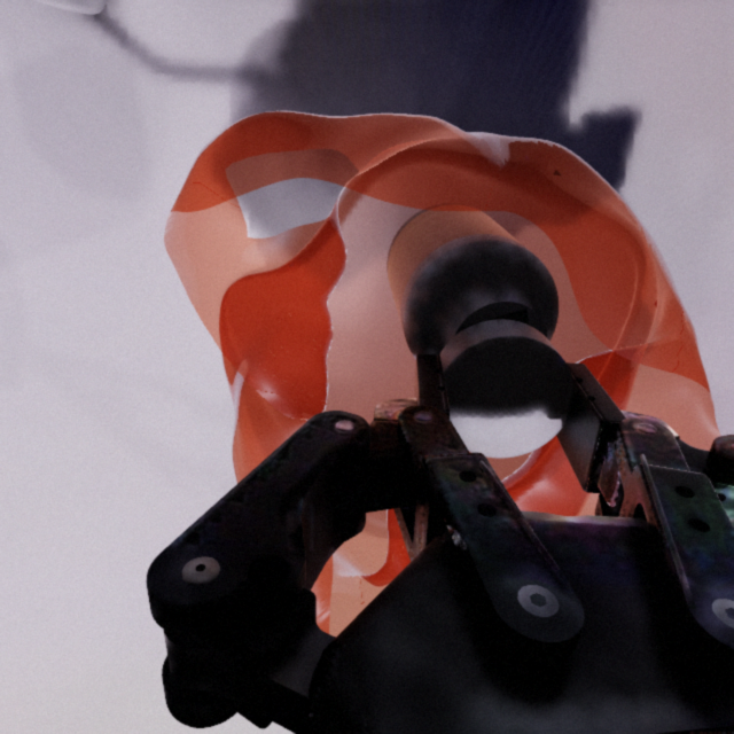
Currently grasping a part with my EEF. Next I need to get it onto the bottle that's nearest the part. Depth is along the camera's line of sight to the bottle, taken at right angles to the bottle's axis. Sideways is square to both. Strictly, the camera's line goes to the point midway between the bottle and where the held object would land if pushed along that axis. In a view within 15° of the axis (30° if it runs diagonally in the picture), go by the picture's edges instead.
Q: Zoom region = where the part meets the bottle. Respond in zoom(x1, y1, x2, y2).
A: zoom(360, 270, 600, 510)
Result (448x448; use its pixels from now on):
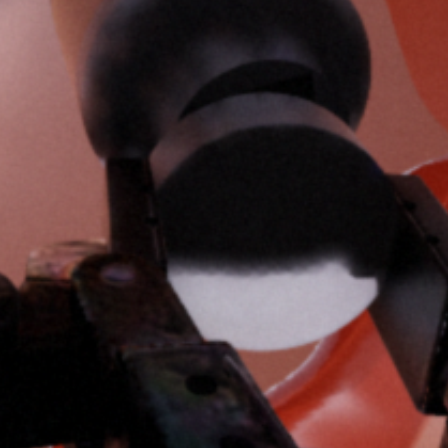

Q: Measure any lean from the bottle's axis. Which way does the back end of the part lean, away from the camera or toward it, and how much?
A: Toward the camera, 7 degrees.

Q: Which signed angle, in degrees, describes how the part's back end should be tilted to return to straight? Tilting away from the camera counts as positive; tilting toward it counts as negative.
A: +7°

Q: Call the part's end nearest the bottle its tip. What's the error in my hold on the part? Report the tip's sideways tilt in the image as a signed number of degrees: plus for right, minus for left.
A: 3°

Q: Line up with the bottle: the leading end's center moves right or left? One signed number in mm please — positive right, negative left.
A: 6.1

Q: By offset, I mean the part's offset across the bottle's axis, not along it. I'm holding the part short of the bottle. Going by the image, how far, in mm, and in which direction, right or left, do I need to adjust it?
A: 6.1 mm, right

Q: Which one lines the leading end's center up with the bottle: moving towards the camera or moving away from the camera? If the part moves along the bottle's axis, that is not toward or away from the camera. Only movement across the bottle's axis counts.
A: Towards

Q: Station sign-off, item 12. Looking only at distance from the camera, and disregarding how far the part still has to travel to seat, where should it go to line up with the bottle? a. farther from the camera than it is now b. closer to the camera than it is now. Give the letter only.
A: b

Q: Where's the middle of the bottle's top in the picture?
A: (260, 144)

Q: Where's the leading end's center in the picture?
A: (253, 204)

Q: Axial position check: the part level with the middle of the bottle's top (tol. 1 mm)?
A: No

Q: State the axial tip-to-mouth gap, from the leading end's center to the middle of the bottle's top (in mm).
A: 9.1 mm

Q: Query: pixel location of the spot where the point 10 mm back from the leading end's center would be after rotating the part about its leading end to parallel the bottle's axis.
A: (271, 235)

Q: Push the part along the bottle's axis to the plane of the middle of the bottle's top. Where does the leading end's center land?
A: (239, 179)

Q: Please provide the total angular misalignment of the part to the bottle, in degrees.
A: 8°
